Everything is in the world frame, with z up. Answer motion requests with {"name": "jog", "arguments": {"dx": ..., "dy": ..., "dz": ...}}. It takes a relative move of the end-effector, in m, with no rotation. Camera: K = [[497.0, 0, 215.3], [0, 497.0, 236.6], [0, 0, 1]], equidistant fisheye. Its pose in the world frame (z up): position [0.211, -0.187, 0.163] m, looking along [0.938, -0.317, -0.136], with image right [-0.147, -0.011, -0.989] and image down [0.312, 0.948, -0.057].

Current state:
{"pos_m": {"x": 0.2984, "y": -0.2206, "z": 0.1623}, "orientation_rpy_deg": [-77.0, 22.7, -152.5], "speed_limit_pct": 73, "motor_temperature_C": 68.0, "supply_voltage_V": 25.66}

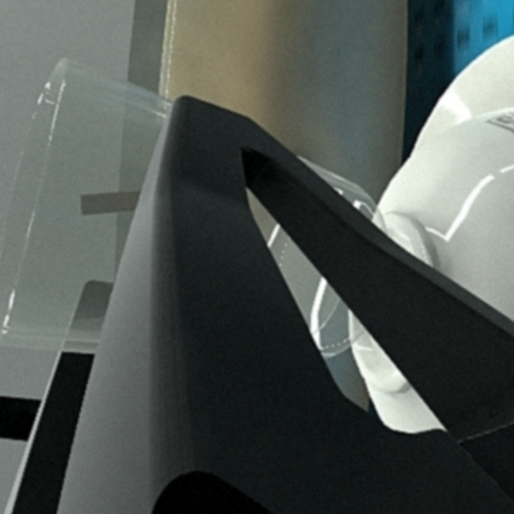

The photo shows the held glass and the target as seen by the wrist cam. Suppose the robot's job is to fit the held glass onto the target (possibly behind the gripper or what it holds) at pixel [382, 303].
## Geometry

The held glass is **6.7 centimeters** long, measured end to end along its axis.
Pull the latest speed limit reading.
73%
